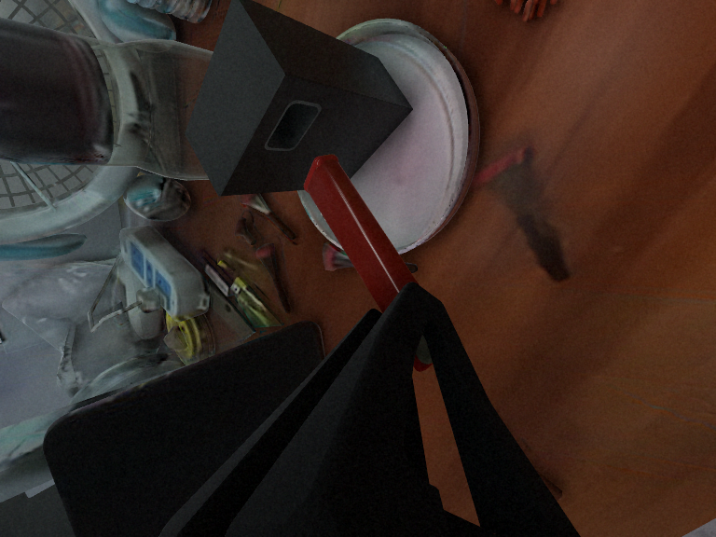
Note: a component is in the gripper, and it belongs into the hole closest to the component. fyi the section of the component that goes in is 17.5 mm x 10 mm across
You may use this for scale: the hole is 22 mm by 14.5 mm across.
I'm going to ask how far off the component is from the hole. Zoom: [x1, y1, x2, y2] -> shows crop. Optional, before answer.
[160, 30, 480, 350]
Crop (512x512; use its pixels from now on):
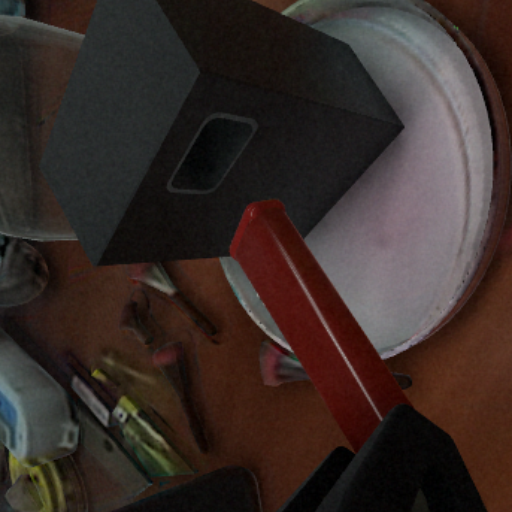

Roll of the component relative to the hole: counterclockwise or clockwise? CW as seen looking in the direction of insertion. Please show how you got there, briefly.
Across its leading end, its midline runs from (234, 226) to (267, 220)
Matched to the hole, that would run from (236, 222) to (265, 223)
So it's rolled about 14° counterclockwise
=> counterclockwise

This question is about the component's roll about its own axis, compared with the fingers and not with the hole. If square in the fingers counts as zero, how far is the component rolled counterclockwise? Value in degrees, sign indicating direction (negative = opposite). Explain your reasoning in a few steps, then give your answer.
Across its leading end, its midline runs from (234, 226) to (267, 220)
Square in the fingers, that would run from (236, 222) to (265, 223)
So it's rolled about 16° counterclockwise
=> +16

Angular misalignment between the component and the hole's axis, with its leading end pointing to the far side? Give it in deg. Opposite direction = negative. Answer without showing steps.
+3

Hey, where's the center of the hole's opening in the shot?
(211, 157)

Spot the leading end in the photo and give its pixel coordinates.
(251, 223)

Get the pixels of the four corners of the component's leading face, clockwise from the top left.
(245, 199), (280, 193), (256, 243), (224, 250)

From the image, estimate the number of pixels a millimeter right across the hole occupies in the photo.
4.2

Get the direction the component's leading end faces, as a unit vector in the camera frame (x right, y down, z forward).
[-0.52, -0.83, 0.20]

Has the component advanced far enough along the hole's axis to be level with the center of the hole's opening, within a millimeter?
no

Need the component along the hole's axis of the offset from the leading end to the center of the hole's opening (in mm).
19.1 mm

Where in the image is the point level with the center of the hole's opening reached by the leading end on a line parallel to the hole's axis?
(212, 159)

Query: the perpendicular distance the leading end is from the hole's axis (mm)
1.1 mm
